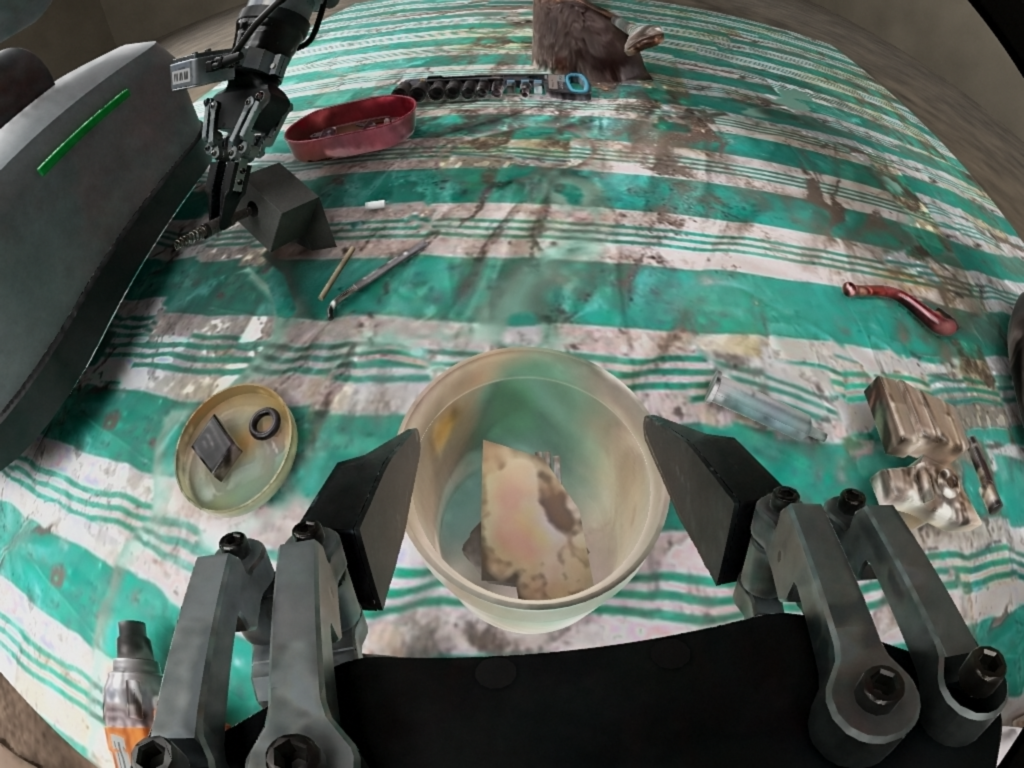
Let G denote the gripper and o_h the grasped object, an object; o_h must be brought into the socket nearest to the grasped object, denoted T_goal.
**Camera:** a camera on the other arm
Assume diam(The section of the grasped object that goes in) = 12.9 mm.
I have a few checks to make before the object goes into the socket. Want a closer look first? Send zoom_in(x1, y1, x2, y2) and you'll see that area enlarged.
zoom_in(190, 150, 290, 250)
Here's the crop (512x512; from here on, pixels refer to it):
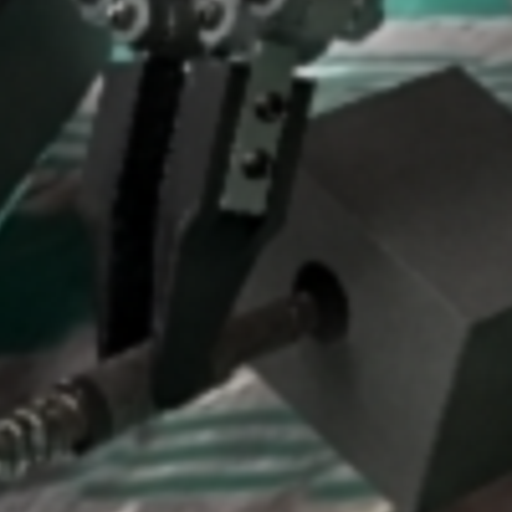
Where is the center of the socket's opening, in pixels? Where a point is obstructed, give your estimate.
(321, 304)
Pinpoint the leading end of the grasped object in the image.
(307, 310)
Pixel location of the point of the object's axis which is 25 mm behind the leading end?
(204, 356)
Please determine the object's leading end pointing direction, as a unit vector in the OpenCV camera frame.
[0.36, -0.55, 0.75]
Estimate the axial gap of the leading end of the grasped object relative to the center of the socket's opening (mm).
3 mm
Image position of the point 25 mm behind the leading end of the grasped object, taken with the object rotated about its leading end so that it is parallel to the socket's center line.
(203, 359)
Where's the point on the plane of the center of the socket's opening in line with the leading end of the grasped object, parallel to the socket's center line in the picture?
(320, 304)
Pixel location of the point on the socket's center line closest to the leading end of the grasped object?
(308, 310)
